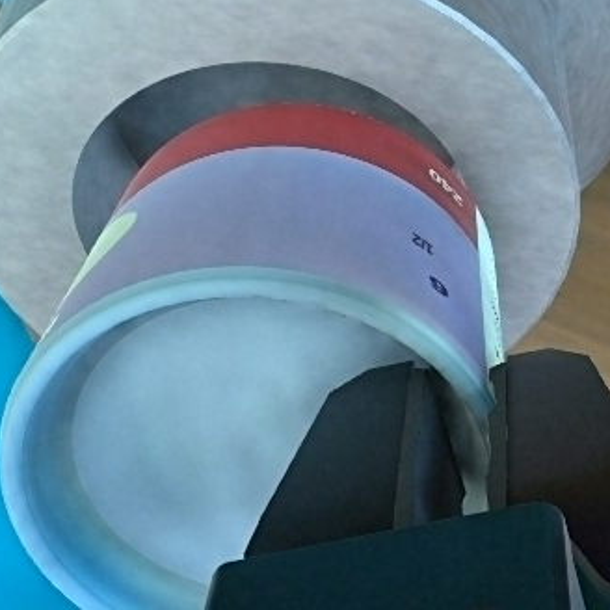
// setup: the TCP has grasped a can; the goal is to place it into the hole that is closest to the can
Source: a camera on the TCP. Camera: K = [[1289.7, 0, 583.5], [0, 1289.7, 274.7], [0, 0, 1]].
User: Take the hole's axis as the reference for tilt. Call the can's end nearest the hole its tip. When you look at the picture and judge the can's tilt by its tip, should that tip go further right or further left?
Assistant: The tip should go further left.
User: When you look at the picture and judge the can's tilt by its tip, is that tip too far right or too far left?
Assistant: The tip is too far right.
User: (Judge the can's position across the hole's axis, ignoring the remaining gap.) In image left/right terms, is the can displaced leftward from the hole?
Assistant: No
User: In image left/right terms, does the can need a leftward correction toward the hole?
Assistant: Yes
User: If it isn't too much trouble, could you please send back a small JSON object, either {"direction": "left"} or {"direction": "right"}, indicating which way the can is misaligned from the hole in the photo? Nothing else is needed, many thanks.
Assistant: {"direction": "right"}
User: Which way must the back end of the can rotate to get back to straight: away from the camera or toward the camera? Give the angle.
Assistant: Away from the camera, 12°
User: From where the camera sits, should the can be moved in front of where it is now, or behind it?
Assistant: in front
